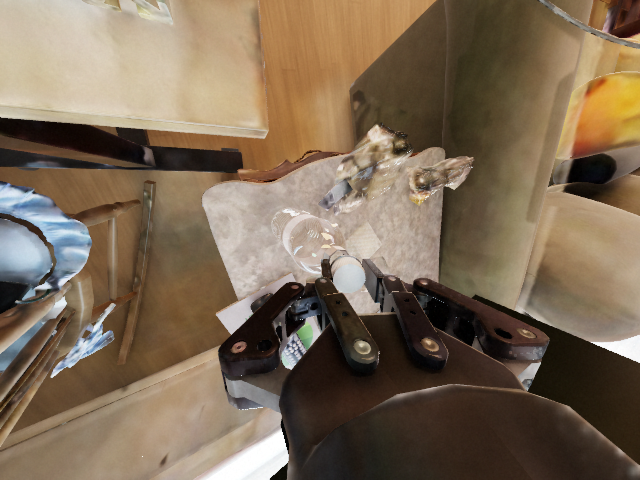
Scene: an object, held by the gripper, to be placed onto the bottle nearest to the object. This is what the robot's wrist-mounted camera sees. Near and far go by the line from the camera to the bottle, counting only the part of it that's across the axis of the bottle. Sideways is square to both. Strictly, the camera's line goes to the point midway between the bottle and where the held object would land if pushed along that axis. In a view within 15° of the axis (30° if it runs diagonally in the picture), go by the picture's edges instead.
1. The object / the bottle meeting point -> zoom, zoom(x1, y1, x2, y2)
zoom(300, 220, 400, 320)
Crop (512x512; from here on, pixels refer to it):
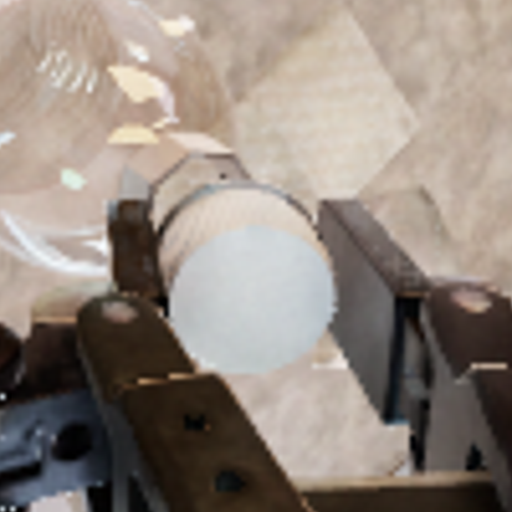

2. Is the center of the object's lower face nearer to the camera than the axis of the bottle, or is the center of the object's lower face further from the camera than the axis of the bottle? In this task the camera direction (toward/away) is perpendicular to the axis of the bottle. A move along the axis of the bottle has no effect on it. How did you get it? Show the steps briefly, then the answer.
Leading end at x=234, y=258, bottle at x=201, y=211
Gap along the axis ≈ 8.2 mm
Pushed straight on, it lands at x=211, y=240
Its miss has a component of 25.2 px further from the camera
Scale that way ≈ 4.41 px/mm
Offset = 25.2 / 4.41 = 5.7 mm
=> Further

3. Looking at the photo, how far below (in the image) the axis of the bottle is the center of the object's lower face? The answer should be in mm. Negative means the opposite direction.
+3.0

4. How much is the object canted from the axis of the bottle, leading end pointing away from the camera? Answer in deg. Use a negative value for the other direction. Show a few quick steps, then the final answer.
Leading end at x=234, y=258
10 mm back along its center line: x=245, y=285
If it were straight, that would be at x=265, y=281
The difference has a component of 11.6 px nearer to the camera
At about 4.61 px/mm, that's 11.6 / 4.61 = 2.5 mm
Its rear end leans asin(2.5 / 10) = 14° that way, so its leading end points further from the camera
=> +14
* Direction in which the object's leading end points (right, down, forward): [-0.04, -0.30, 0.95]
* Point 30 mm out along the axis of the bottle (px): x=296, y=281
